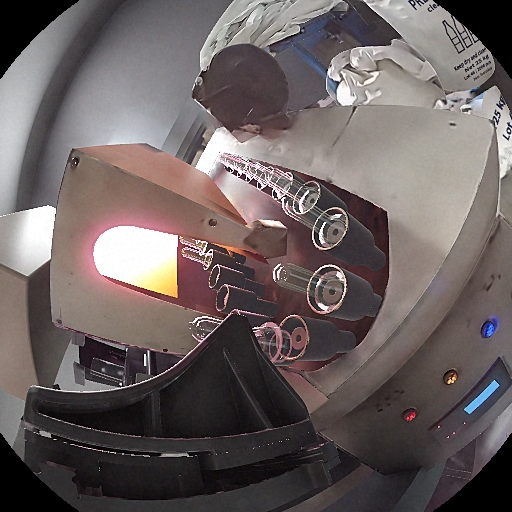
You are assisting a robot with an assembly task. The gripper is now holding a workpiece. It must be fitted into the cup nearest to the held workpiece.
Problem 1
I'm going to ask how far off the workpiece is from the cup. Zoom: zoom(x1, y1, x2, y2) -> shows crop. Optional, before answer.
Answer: zoom(170, 260, 370, 460)
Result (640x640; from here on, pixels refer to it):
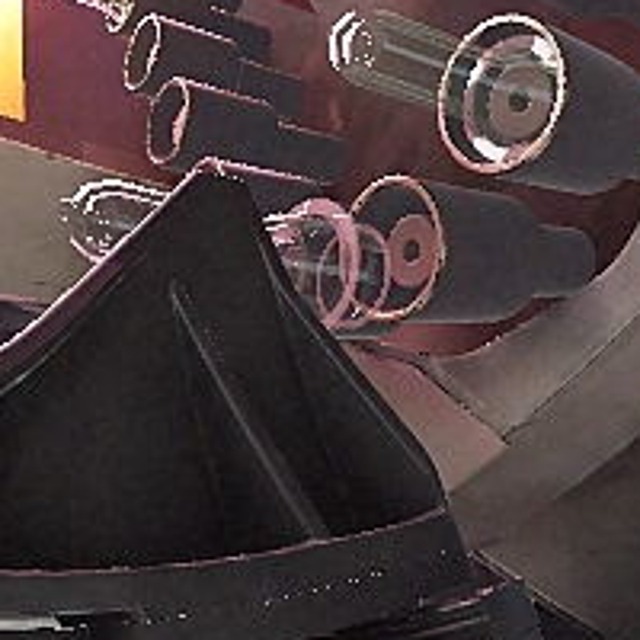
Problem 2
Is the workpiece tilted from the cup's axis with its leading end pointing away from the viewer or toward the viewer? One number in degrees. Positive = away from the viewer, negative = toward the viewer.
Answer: +1
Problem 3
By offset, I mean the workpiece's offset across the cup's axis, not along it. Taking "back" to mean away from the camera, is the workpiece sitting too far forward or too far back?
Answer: too far forward
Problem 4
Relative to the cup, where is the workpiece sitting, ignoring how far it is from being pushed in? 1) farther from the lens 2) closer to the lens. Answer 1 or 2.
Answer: 2
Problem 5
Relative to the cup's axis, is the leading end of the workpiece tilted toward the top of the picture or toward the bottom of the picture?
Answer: down
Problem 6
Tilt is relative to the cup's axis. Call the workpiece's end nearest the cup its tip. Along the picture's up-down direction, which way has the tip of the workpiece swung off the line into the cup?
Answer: Downward
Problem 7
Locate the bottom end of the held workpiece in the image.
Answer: (351,276)
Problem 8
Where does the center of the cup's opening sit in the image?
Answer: (386,248)
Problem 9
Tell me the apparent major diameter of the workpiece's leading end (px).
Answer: 107 px
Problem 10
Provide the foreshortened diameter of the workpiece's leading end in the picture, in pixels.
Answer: 74 px
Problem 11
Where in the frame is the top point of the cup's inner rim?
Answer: (393,184)
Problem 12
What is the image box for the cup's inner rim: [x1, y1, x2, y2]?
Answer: [343, 185, 435, 313]
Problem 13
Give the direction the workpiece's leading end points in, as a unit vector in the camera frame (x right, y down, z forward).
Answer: [0.79, 0.38, 0.48]
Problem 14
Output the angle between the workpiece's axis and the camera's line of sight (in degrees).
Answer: 48 degrees
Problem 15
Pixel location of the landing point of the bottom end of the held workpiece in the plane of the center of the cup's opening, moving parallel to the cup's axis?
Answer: (408,279)
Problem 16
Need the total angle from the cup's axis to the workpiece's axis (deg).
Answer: 4 degrees
